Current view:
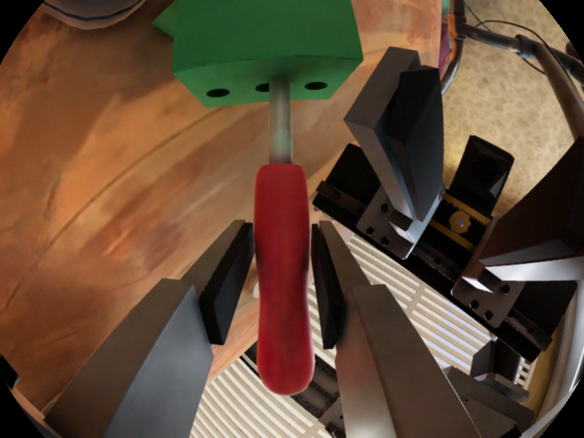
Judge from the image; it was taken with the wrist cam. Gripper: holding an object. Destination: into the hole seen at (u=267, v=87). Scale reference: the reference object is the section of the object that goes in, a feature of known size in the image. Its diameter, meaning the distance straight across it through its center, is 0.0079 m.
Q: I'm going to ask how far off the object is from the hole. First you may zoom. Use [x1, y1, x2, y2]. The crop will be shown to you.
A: [200, 30, 350, 180]
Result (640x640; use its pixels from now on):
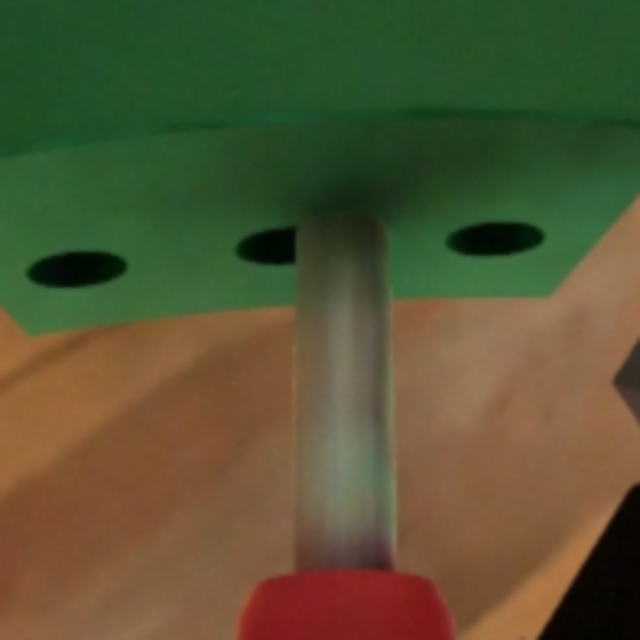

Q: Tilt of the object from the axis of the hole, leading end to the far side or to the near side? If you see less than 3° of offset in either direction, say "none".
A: far side

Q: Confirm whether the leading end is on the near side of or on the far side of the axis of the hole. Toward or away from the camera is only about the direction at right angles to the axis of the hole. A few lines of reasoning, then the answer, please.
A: Leading end at (342, 232), hole at (286, 246)
Gap along the axis ≈ 1.9 mm
Pushed straight in, it lands at (341, 212)
Its miss has a component of 29.5 px to the near side
Scale that way ≈ 4.17 px/mm
Offset = 29.5 / 4.17 = 7.1 mm
Answer: near side

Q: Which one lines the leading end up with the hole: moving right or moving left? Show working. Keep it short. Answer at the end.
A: Leading end at (342, 232), hole at (286, 246)
Gap along the axis ≈ 1.9 mm
Pushed straight in, it lands at (341, 212)
Its miss has a component of 57.1 px right
Scale that way ≈ 11.62 px/mm
Offset = 57.1 / 11.62 = 4.9 mm
Answer: left

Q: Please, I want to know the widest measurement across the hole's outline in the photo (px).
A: 104

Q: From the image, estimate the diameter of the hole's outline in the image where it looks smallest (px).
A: 36

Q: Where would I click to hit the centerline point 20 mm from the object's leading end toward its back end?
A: (343, 449)

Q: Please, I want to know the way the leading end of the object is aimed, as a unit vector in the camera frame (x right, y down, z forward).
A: [-0.02, -1.00, -0.03]

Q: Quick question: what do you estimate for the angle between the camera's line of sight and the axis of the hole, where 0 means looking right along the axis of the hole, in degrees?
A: 68
